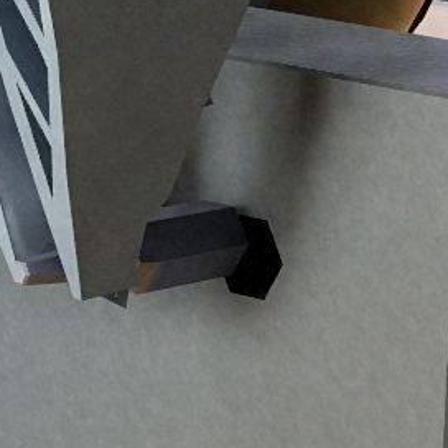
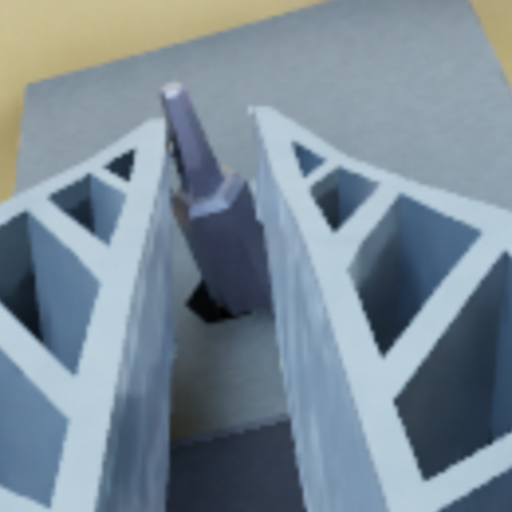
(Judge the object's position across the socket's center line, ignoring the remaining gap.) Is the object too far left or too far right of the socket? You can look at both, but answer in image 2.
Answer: right
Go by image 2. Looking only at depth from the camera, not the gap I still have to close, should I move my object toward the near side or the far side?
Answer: Toward the far side.
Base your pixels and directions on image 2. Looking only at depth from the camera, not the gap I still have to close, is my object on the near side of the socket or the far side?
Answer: It's on the near side.
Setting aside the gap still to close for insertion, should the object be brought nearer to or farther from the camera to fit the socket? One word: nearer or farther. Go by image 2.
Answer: farther
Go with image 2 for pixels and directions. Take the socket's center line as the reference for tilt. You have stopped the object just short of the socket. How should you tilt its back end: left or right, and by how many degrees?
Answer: Right, 2°
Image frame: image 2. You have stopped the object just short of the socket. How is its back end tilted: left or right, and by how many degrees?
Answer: Left, 2°
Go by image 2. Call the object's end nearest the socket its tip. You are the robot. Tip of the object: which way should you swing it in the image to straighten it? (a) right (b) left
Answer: b
